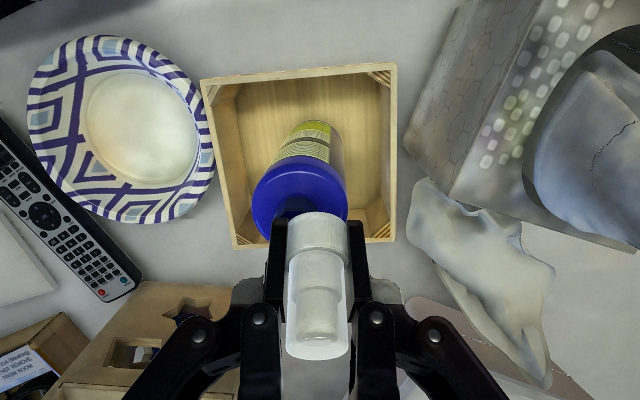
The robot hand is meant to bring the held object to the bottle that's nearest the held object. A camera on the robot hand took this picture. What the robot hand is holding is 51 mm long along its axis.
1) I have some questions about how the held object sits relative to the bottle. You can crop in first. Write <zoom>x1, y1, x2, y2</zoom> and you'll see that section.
<zoom>190, 140, 450, 400</zoom>
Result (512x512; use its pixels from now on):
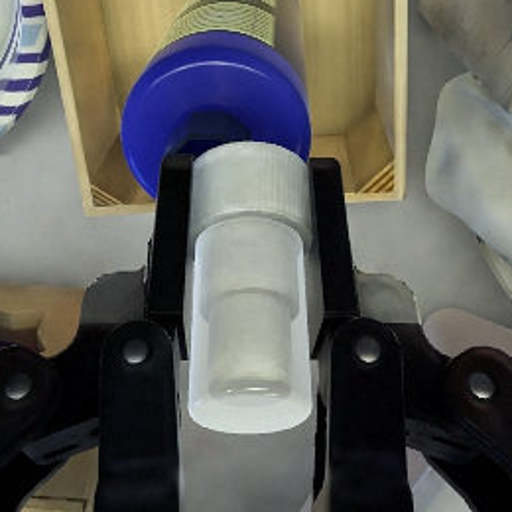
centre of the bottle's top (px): [207, 174]
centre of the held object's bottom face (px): [248, 180]
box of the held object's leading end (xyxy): [186, 140, 310, 214]
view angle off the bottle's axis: 28°
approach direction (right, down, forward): [0.04, -0.38, 0.93]
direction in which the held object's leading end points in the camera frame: [-0.01, -0.74, 0.67]
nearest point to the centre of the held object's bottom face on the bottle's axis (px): [204, 187]
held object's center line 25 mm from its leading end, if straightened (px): [242, 241]
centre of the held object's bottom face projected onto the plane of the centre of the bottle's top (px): [250, 166]
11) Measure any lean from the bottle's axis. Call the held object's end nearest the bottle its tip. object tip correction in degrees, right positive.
7
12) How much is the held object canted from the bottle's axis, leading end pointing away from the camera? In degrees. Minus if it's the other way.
-25
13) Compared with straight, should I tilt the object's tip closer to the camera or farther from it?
Farther from the camera.
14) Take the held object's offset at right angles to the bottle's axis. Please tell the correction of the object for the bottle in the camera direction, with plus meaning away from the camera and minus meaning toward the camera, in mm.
+3.8 mm
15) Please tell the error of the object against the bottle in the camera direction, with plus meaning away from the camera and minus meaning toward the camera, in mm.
-3.8 mm
